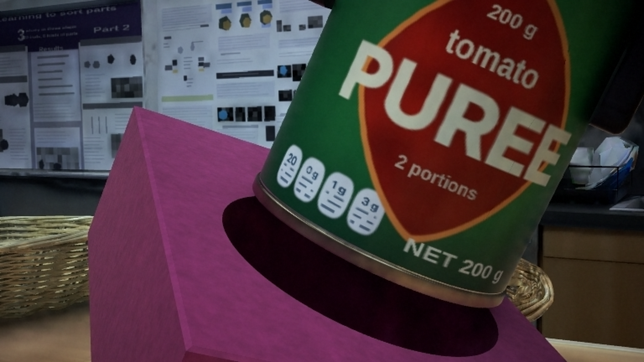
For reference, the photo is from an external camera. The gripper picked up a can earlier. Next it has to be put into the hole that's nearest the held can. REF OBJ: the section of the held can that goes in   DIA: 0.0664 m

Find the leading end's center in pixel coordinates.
(376, 239)

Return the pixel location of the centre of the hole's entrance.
(361, 267)

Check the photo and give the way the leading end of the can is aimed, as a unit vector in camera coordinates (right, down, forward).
[-0.40, 0.90, 0.17]

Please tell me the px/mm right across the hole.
4.3

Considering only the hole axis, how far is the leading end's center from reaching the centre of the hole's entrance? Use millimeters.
4 mm

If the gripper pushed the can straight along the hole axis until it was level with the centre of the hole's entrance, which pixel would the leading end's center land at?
(369, 255)

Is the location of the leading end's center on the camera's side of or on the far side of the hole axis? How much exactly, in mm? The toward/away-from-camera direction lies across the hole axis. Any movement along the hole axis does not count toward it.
far side, 10 mm

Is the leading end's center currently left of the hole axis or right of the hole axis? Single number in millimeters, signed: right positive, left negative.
0

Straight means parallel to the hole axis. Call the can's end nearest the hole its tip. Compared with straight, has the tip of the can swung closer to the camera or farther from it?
closer

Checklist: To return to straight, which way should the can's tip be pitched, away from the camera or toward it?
The tip should be pitched 5° away from the camera.
